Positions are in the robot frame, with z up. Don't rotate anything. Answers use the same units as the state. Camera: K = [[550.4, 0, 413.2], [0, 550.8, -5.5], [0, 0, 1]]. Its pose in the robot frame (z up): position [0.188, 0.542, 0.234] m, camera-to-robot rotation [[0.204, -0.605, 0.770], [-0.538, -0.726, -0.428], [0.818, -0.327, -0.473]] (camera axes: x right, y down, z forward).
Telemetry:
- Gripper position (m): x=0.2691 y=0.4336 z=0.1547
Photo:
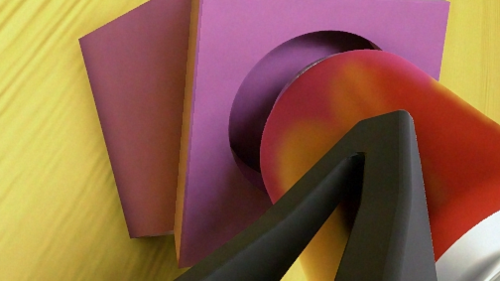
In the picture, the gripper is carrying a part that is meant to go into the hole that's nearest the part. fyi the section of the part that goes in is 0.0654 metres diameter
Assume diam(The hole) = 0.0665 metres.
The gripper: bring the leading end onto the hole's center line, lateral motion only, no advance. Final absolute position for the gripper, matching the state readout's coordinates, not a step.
x=0.2663 y=0.4387 z=0.1520
